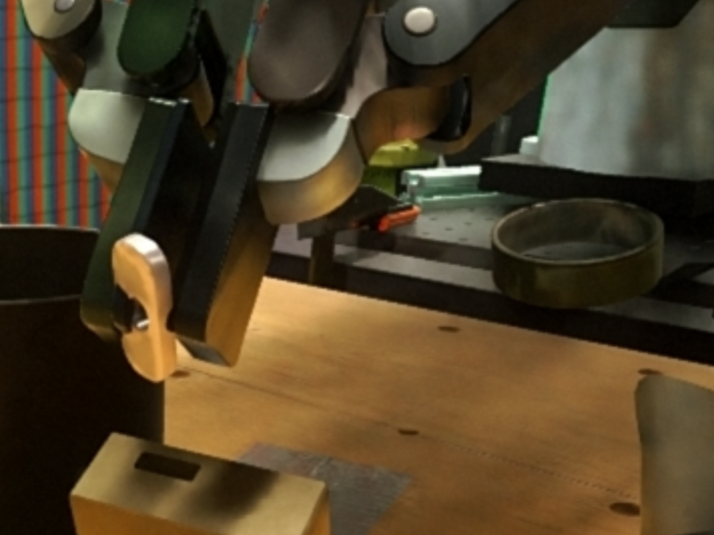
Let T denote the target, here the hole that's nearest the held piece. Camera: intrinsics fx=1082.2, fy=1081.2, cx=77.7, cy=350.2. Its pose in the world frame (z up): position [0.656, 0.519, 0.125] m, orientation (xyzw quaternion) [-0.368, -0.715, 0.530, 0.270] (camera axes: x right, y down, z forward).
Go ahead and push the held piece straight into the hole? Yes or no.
No. Roll the held piece 25° counterclockwise, as seen from its tail end. Then slide it straight in.
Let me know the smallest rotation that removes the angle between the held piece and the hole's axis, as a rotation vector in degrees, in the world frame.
[1, 1, 0]
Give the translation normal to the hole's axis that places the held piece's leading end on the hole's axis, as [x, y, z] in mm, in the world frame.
[-0.4, 0.1, 0.1]
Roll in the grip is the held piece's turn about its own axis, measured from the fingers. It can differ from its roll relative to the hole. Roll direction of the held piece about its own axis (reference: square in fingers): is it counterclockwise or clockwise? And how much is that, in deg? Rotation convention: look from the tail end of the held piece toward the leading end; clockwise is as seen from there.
Clockwise, 25°
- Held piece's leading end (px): (151, 373)
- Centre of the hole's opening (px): (166, 466)
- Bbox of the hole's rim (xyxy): [131, 450, 202, 482]
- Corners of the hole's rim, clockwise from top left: (142, 450), (202, 465), (192, 482), (131, 467)
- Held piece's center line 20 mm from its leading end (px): (140, 264)
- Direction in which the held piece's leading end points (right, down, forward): [0.12, 0.80, 0.59]
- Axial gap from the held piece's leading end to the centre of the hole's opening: 20.2 mm
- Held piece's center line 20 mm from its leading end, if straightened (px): (136, 265)
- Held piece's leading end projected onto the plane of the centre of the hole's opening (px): (165, 467)
